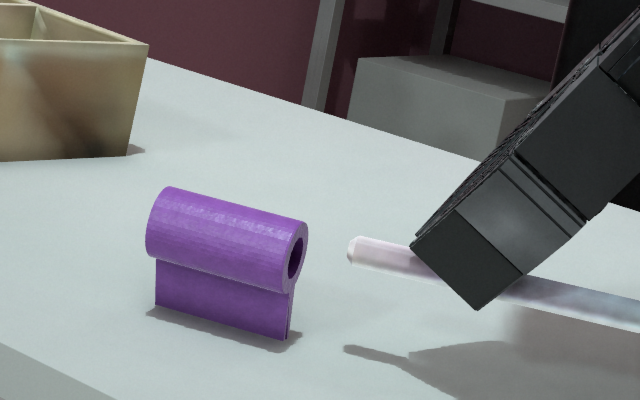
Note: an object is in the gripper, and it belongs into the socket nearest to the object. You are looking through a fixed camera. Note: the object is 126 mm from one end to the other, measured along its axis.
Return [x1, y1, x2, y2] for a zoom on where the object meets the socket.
[260, 170, 450, 360]
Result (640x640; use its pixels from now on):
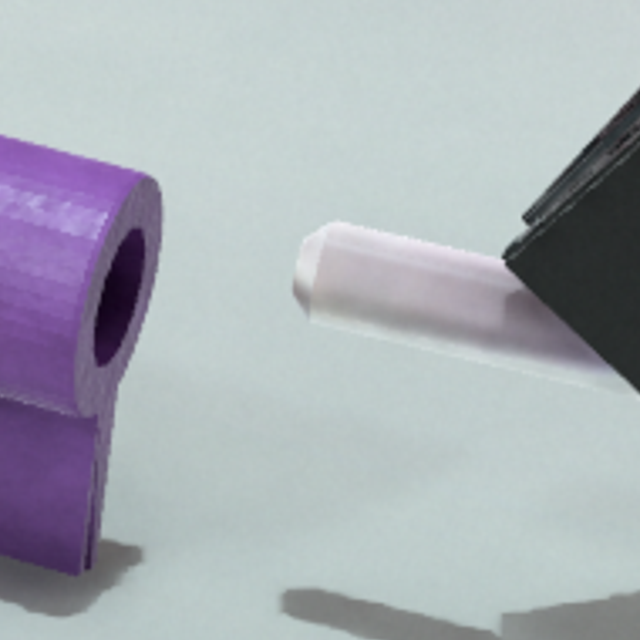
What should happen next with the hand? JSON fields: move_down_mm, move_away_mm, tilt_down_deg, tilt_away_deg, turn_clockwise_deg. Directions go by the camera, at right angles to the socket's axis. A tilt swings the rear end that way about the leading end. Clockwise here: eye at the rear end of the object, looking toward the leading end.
{"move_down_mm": 6.5, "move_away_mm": -6.1, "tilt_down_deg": 2, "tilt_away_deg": -5, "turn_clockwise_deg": 0}
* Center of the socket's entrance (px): (119, 297)
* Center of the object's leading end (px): (299, 266)
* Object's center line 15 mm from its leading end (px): (472, 306)
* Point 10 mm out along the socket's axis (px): (231, 327)
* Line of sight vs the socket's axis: 75°
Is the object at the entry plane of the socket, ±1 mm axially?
No
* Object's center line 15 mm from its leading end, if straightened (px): (469, 311)
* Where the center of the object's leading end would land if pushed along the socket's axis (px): (156, 227)
